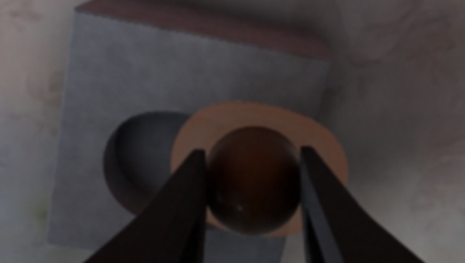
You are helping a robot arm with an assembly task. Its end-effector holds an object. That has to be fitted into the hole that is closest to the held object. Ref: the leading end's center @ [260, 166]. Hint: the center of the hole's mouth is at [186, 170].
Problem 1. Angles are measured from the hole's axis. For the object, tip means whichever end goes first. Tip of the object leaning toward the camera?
No

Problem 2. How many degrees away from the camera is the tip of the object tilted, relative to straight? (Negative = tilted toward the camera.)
4°

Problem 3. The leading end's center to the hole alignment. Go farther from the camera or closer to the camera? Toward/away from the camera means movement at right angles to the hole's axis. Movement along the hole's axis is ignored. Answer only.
farther
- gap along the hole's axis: 10.4 mm
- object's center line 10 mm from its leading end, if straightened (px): [260, 189]
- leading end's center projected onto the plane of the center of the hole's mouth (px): [259, 147]
